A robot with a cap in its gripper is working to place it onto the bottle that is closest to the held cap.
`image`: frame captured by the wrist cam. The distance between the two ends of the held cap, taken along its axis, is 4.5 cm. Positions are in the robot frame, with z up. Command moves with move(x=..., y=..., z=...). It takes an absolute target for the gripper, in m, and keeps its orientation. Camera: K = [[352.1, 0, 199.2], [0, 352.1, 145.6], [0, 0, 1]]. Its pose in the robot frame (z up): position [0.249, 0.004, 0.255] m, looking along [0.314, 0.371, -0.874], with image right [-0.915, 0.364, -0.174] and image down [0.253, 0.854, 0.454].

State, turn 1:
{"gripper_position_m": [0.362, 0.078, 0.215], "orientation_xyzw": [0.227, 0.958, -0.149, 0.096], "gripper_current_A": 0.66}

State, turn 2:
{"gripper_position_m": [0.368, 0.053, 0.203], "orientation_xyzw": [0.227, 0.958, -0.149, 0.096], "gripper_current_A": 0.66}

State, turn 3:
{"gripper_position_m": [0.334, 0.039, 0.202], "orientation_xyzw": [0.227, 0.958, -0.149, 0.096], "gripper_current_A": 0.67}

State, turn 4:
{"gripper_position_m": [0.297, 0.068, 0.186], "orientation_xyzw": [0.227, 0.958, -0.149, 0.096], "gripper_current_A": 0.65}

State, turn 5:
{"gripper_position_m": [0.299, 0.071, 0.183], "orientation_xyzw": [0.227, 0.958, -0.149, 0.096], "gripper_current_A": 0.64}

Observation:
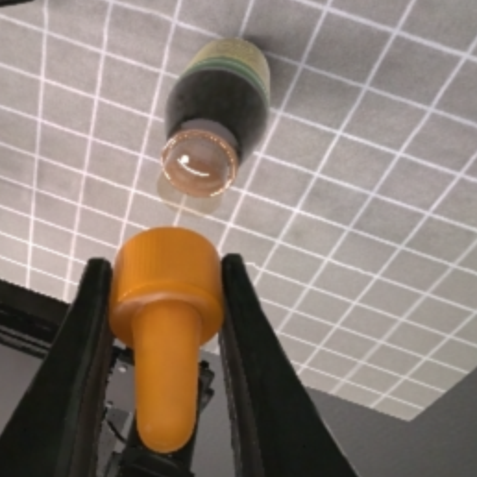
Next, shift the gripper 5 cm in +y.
move(x=0.299, y=0.121, z=0.183)
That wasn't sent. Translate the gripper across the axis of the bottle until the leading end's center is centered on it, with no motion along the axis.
move(x=0.295, y=0.064, z=0.183)
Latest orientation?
[0.227, 0.958, -0.149, 0.096]
